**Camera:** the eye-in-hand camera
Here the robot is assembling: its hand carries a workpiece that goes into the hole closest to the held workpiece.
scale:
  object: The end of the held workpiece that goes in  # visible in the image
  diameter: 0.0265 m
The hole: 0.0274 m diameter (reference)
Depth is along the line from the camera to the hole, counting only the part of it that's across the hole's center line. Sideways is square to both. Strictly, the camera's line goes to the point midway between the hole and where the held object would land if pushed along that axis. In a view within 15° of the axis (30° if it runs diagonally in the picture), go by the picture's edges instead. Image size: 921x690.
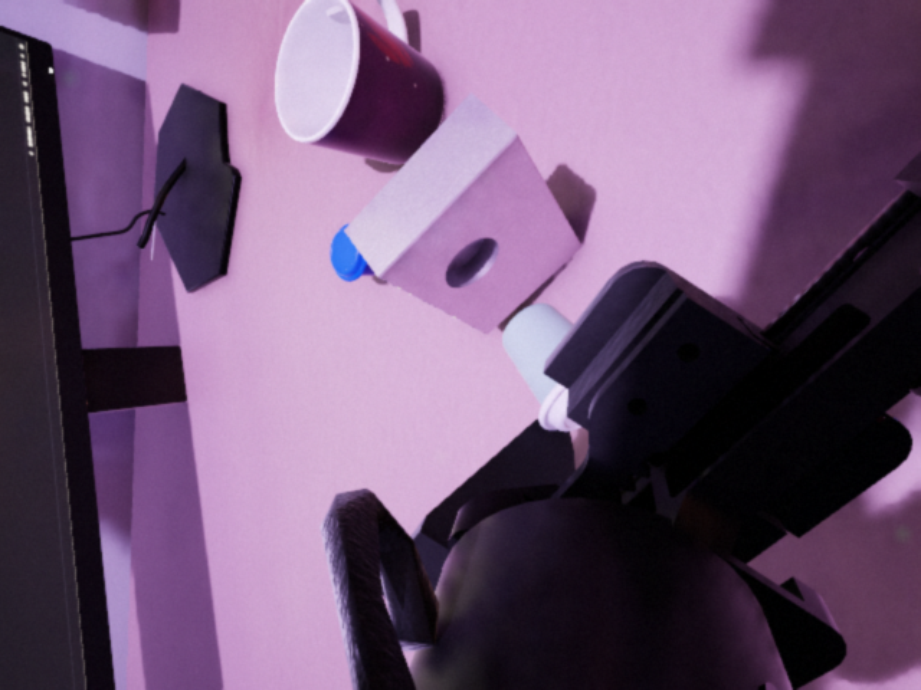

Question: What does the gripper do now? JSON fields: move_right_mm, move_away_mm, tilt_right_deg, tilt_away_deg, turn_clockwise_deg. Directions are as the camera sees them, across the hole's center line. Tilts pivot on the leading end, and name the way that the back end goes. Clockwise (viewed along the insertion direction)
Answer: {"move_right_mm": -0.3, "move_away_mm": 0.2, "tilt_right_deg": 0, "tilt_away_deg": 9, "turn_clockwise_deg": 0}
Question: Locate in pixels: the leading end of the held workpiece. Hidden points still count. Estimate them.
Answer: [526, 325]
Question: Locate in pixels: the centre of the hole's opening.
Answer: [472, 263]
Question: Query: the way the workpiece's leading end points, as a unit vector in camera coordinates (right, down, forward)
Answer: [-0.49, -0.67, 0.56]
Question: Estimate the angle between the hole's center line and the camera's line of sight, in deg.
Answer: 59
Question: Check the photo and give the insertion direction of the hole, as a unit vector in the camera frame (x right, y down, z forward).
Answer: [-0.55, -0.72, 0.42]
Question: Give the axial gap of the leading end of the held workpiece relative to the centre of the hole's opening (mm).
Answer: 37.7
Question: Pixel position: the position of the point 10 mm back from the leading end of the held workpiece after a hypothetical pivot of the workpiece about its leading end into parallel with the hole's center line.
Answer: [542, 343]
